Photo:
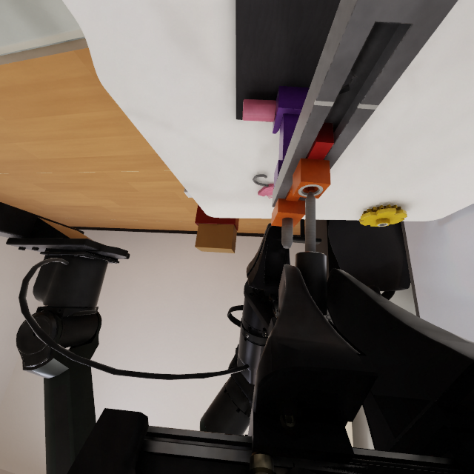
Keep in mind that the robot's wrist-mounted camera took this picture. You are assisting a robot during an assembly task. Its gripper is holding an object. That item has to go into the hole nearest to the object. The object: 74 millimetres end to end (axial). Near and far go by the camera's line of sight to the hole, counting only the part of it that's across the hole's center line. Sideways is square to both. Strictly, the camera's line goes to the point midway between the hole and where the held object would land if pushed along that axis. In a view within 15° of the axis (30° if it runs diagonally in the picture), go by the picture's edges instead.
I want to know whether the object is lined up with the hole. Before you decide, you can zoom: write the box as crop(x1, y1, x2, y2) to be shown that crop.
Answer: crop(250, 140, 350, 240)
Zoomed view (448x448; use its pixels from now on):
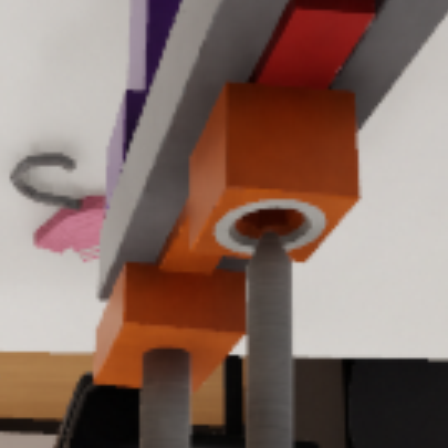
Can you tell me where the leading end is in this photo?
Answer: [269, 233]
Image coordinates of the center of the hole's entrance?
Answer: [268, 228]
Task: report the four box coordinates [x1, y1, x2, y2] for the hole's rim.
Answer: [231, 209, 307, 246]
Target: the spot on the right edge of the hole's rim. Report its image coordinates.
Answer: [307, 224]
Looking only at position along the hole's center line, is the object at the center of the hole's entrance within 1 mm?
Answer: Yes
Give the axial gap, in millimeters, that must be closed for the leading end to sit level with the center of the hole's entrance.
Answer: 0.7 mm
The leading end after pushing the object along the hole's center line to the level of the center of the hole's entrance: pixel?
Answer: [269, 228]
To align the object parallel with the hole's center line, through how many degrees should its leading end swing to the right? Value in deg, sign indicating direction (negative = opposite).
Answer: -1
